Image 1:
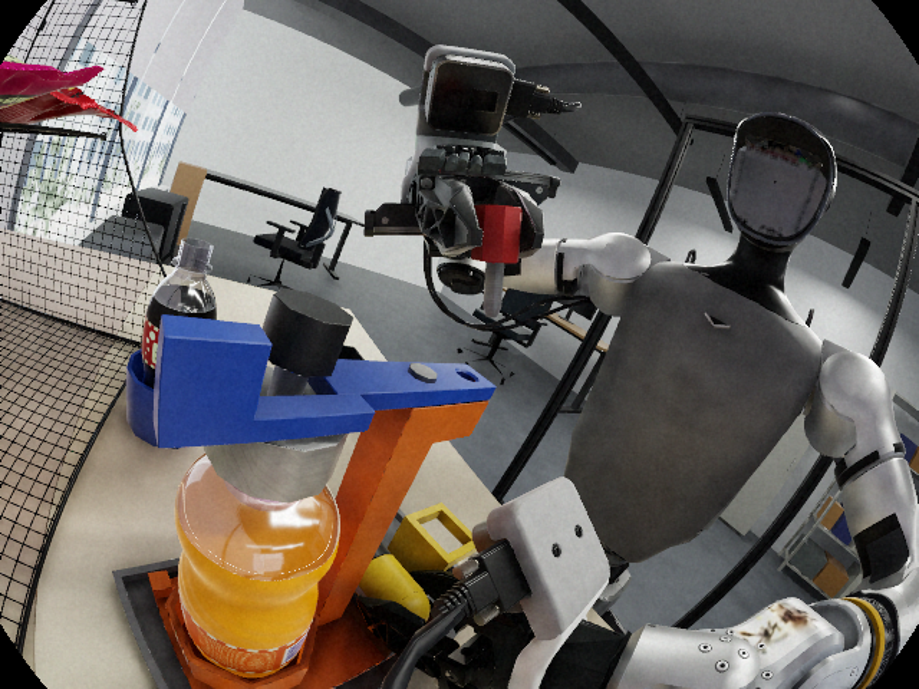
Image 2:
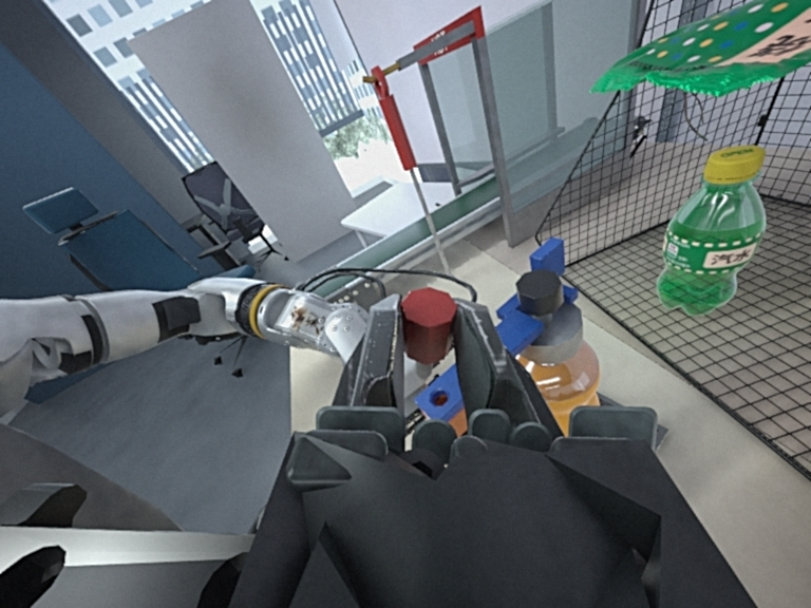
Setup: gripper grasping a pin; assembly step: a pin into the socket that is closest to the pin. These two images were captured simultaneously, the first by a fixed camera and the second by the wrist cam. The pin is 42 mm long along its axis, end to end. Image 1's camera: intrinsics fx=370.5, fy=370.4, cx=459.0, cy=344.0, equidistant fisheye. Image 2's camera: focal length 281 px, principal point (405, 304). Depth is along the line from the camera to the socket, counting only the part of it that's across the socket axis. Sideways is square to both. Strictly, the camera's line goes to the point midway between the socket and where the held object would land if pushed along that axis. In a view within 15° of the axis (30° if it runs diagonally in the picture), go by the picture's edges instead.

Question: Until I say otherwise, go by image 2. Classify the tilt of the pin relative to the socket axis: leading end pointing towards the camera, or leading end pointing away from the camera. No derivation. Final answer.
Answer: Away
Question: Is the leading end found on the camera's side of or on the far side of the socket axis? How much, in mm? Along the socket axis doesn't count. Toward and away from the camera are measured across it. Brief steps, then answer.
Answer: Image 2: leading end at (423, 375), socket at (439, 397)
Image 1: leading end at (491, 316), socket at (467, 375)
Let g be the gap along the axis, d the offset away from image 2's camera, and s the offset to the right in image 2
s ≈ -1.3 mm
In image 2 it looks 10.6 mm out along the axis: 0.55 g + 0.83 d + 0.01 s = 10.6
In image 1 it looks 24.2 mm out along the axis: 0.95 g - 0.22 d - 0.23 s = 24.2
Solving: g = 24.4 mm, d = -3.4 mm
Answer: 3.4 mm to the camera's side
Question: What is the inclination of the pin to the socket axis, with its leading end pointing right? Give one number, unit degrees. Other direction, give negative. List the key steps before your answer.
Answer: Leading end at (423, 375)
30 mm back along its center line: (427, 329)
If it were straight, that would be at (395, 329)
The difference has a component of 27.0 px right
At about 2.83 px/mm, that's 27.0 / 2.83 = 9.5 mm
Its upper end leans asin(9.5 / 30) = 18° that way, so its leading end points left
Answer: -18
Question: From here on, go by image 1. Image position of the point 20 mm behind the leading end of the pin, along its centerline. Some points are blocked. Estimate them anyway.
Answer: (495, 265)
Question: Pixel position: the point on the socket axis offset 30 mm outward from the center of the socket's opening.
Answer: (501, 306)
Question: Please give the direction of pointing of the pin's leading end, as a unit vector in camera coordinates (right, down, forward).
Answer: [-0.05, 0.95, 0.30]
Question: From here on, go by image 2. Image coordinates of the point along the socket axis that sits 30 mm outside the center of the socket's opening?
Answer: (418, 361)
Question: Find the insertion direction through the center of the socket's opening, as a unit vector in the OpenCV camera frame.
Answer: [0.37, 0.70, 0.61]
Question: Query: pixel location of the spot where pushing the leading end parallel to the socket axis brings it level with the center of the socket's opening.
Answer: (440, 404)
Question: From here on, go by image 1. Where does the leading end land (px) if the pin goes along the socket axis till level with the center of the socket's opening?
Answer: (464, 370)
